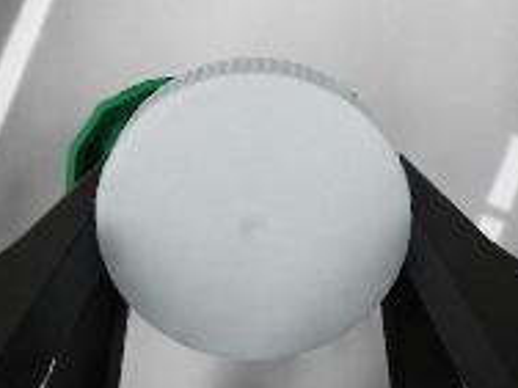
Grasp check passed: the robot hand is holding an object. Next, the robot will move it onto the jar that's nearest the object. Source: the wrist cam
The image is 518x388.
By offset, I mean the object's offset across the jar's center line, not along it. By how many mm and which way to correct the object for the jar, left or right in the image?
13.5 mm left
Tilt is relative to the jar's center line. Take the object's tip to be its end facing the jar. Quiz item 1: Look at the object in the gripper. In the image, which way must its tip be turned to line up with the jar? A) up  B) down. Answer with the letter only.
B
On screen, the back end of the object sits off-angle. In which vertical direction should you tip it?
Up
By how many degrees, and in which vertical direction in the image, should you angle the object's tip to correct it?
13.8° down
